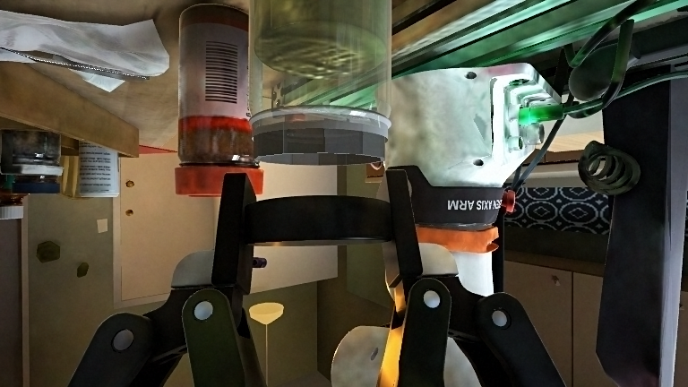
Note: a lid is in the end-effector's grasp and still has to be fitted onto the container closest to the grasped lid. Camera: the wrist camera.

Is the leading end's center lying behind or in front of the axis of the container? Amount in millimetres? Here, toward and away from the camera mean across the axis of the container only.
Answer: Can't tell exactly from this view: probably between 8.0 mm in front and 8.0 mm behind. I'd look again from closer, or from another side.
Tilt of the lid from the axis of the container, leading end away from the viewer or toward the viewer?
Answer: away
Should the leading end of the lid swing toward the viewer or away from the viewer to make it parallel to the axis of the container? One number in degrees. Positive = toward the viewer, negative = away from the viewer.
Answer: 11
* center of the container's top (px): [320, 160]
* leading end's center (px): [319, 207]
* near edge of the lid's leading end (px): [318, 194]
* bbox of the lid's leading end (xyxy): [244, 194, 391, 216]
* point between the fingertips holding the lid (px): [318, 178]
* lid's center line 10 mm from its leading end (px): [319, 236]
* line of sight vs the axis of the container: 85°
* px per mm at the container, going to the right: 2.9
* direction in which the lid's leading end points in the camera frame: [-0.03, -0.98, 0.18]
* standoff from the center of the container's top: 16.4 mm
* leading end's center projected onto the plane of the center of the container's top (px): [319, 161]
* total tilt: 11°
